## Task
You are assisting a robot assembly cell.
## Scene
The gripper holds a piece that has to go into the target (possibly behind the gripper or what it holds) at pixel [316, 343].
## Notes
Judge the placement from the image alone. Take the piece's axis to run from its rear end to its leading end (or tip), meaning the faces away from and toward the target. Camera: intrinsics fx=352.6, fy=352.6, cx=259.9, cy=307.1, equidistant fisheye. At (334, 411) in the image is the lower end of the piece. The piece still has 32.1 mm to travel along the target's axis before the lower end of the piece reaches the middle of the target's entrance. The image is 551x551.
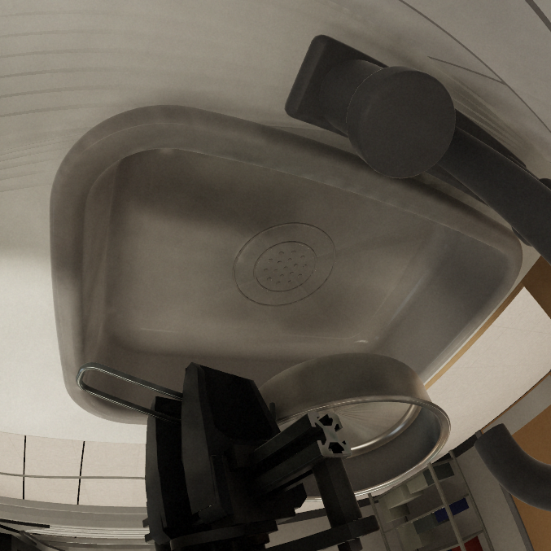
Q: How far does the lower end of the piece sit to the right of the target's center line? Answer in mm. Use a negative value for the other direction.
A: -3.4
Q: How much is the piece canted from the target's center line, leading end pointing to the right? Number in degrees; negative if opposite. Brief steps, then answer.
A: Leading end at (334, 411)
30 mm back along its center line: (344, 466)
If it were straight, that would be at (354, 467)
The difference has a component of 8.3 px to the left
At about 2.26 px/mm, that's 8.3 / 2.26 = 3.7 mm
Its rear end leans asin(3.7 / 30) = 7° that way, so its leading end points to the right
=> +7
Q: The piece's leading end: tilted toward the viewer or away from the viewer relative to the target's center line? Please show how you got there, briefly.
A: If it were straight, the piece would be seen about 67° from end-on
It's seen about 57° from end-on
Its rear end leans 67 - 57 = 10° toward the viewer, so its leading end points away from the viewer
=> Away
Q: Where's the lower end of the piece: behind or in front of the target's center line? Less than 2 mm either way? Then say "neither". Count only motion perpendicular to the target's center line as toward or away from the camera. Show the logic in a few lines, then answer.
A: Leading end at (334, 411), target at (316, 343)
Gap along the axis ≈ 32.1 mm
Pushed straight in, it lands at (315, 359)
Its miss has a component of 14.7 px away from the viewer
Scale that way ≈ 1.05 px/mm
Offset = 14.7 / 1.05 = 14.0 mm
=> Behind
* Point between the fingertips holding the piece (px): (195, 386)
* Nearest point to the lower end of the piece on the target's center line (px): (337, 397)
